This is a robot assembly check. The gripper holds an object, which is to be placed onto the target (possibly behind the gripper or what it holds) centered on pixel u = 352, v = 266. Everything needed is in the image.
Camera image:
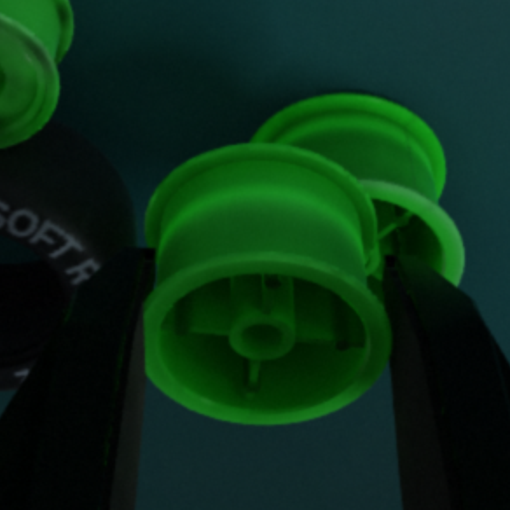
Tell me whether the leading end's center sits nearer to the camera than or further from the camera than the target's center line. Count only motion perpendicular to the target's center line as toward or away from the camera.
nearer
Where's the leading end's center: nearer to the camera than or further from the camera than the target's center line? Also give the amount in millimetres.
nearer, 11 mm
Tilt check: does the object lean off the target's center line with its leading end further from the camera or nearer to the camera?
nearer
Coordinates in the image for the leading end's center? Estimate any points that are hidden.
(260, 226)
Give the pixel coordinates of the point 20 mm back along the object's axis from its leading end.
(262, 343)
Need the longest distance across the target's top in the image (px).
226 px
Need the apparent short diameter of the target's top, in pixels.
159 px
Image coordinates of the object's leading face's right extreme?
(376, 222)
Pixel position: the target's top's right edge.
(466, 262)
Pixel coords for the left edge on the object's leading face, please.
(145, 230)
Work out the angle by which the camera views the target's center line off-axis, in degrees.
47 degrees
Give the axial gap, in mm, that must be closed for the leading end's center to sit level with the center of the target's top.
2 mm
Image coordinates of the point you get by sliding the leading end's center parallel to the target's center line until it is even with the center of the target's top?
(260, 215)
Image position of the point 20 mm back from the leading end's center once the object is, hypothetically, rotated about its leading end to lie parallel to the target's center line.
(260, 339)
